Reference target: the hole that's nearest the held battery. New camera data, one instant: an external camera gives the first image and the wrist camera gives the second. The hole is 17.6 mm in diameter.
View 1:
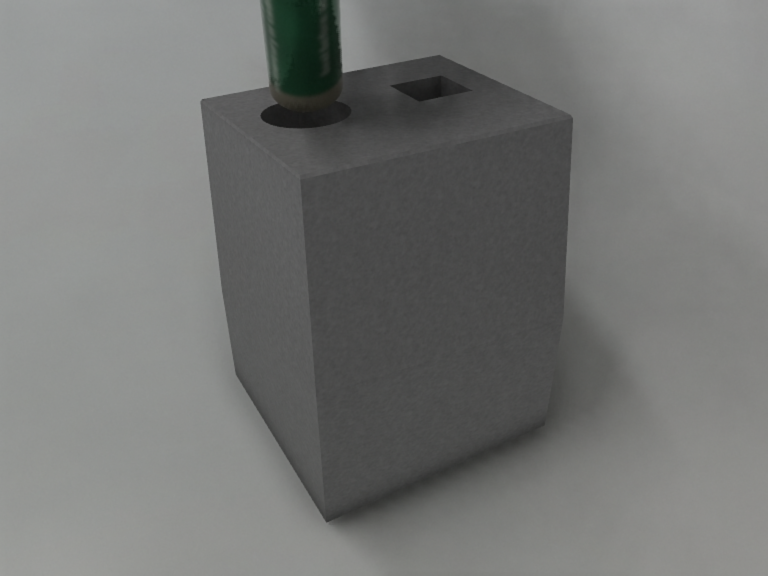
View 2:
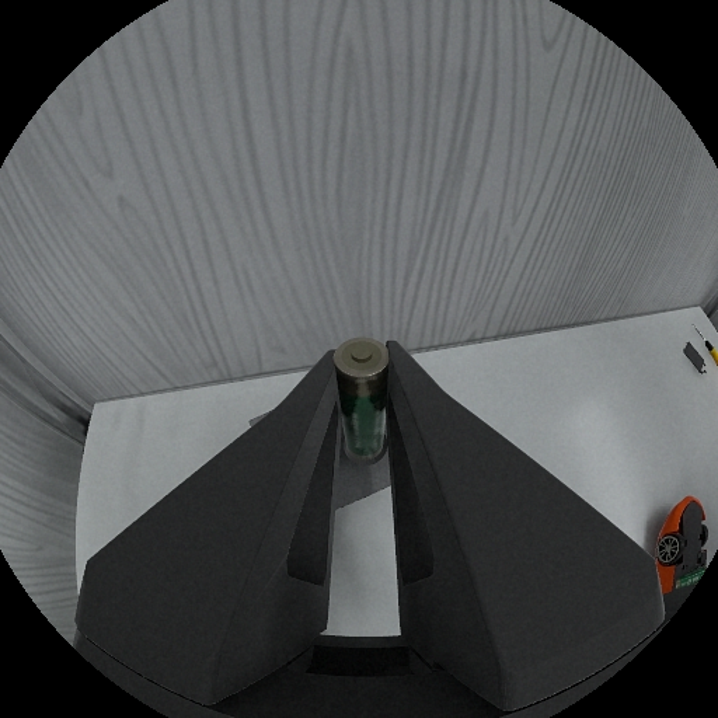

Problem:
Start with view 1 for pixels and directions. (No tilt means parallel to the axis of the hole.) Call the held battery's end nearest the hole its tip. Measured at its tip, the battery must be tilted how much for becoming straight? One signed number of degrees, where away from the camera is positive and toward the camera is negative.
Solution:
-28.3°
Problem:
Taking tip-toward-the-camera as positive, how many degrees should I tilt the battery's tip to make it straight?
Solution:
28.3 degrees
